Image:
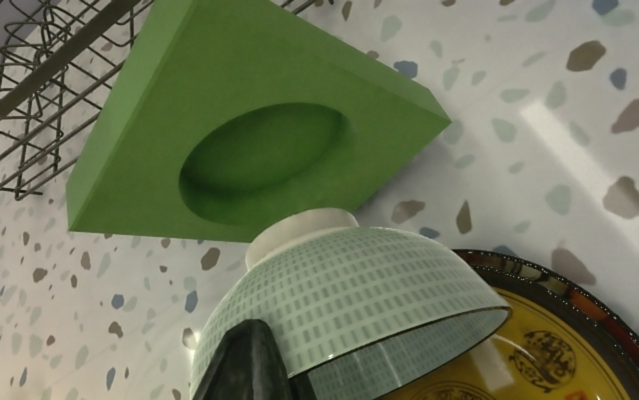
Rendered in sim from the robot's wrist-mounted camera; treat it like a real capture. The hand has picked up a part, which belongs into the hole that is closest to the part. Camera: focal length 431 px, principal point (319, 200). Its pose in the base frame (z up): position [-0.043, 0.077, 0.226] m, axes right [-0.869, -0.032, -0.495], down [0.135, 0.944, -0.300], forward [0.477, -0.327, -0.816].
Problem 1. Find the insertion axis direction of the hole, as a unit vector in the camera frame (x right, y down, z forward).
[-0.35, -0.79, 0.50]

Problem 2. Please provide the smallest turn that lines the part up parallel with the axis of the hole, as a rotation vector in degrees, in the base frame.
[-1, 0, -1]

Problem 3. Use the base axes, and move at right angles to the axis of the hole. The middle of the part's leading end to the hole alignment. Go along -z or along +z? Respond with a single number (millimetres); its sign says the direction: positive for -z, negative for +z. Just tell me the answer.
-3.3

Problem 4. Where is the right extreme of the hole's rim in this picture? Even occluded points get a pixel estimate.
(359, 140)

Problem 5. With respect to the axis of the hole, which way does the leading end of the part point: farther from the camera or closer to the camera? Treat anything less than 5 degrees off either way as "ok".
ok

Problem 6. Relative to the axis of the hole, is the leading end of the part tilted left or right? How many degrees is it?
left, 0.4 degrees

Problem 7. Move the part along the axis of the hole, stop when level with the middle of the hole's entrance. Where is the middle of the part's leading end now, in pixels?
(276, 176)

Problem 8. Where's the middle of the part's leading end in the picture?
(301, 242)

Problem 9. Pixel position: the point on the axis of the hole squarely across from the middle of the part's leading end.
(299, 239)

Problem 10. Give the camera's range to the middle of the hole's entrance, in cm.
19.2 cm

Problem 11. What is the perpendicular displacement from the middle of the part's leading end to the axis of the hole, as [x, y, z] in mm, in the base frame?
[-0.8, -0.4, 3.3]

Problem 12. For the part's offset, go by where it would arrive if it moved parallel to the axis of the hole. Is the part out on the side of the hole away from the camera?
Yes

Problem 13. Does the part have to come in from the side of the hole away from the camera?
Yes

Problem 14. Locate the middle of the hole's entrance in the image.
(273, 172)

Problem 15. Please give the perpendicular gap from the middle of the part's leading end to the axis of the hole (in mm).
3.4 mm

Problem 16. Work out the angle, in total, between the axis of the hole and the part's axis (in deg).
1.0 degrees
